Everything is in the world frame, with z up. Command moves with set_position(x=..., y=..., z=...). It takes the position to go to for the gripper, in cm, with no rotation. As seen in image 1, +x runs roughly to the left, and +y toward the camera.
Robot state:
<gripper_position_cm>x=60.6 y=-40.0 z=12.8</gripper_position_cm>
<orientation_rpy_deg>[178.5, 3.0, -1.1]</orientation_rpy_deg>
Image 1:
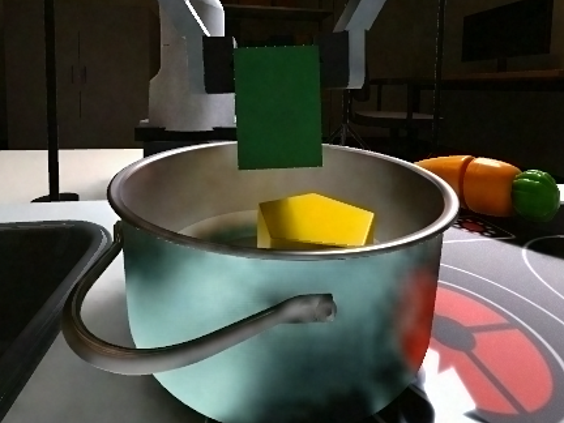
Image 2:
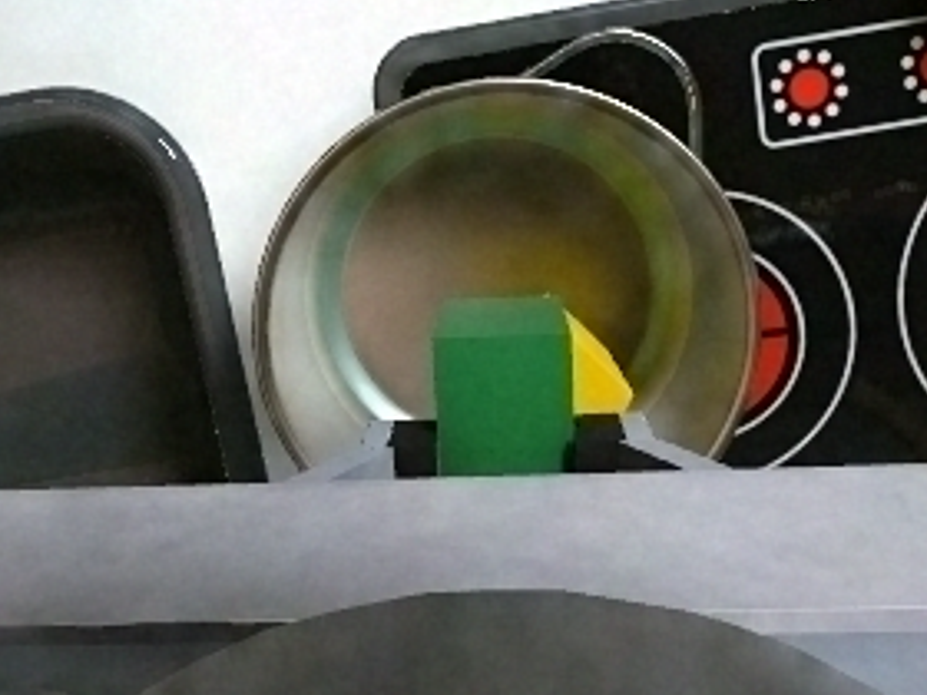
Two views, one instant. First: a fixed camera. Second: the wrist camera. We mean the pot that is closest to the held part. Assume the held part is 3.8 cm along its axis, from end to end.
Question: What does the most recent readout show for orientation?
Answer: [178.5, 3.0, -1.1]
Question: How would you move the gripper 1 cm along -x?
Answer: set_position(x=59.6, y=-40.0, z=12.8)
